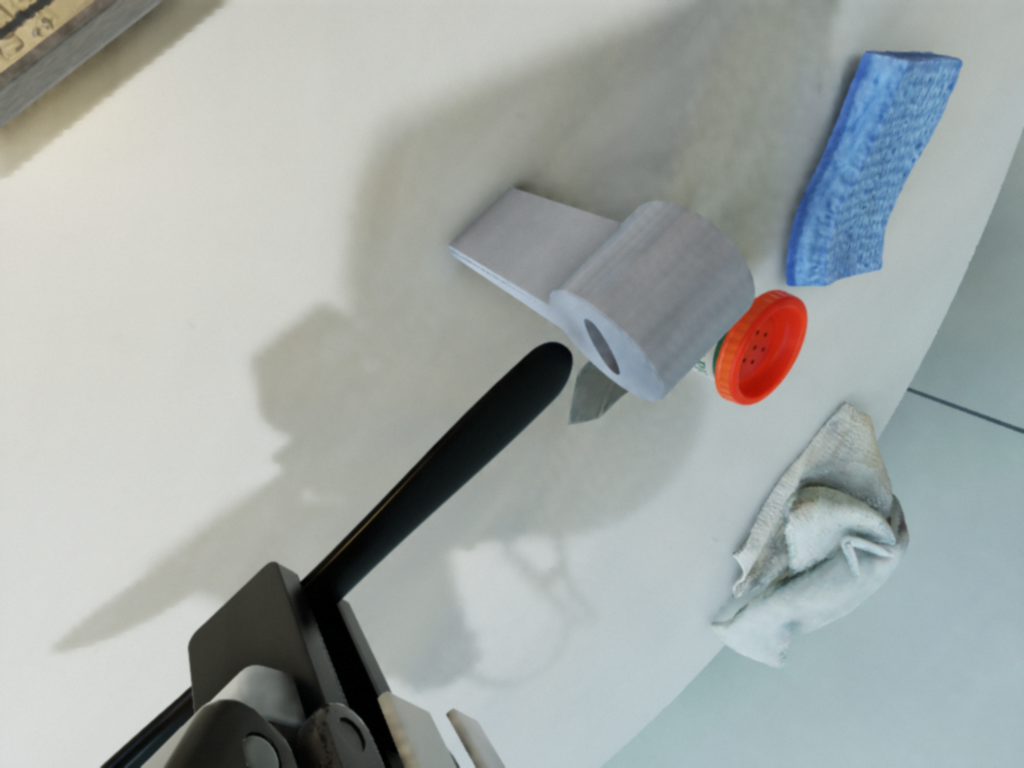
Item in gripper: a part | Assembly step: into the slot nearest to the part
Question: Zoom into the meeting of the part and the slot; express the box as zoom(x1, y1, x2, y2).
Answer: zoom(350, 170, 730, 550)
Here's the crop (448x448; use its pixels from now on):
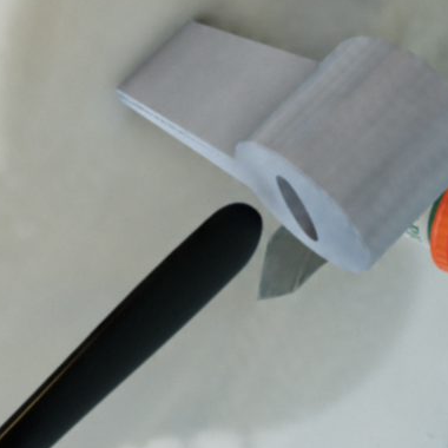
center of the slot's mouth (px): [297, 210]
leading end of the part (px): [258, 215]
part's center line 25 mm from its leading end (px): [176, 293]
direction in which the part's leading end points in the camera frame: [0.71, -0.67, 0.24]
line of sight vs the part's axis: 68 deg
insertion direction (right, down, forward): [0.71, -0.70, 0.09]
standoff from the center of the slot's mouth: 6 mm
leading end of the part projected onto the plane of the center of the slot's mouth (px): [276, 196]
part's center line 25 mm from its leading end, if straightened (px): [176, 296]
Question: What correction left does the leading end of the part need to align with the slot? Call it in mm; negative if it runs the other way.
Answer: -5
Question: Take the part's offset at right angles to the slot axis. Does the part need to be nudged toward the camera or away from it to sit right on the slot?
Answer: Toward it
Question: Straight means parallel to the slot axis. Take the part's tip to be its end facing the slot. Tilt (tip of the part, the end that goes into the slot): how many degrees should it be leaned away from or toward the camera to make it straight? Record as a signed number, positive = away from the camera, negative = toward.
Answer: -9°
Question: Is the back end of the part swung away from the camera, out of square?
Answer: No
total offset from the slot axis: 7 mm
